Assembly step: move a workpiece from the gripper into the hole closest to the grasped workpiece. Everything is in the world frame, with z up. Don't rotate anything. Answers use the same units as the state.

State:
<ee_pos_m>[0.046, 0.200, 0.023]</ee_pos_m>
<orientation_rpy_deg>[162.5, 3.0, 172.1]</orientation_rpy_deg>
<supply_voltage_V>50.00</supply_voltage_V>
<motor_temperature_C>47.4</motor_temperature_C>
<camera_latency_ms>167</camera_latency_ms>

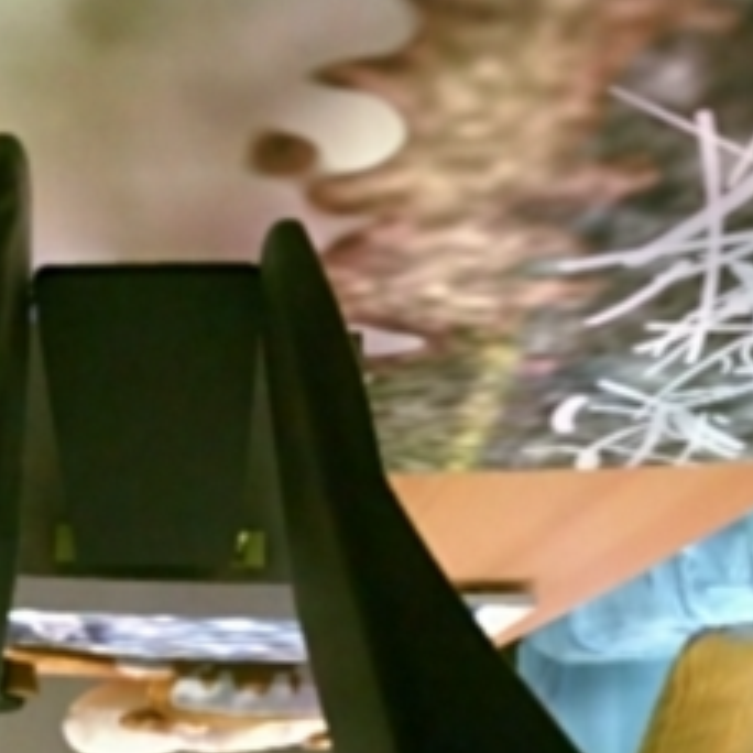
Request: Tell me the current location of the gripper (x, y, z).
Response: [0.046, 0.200, 0.023]
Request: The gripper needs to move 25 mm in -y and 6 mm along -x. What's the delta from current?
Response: [-0.006, -0.025, 0.000]
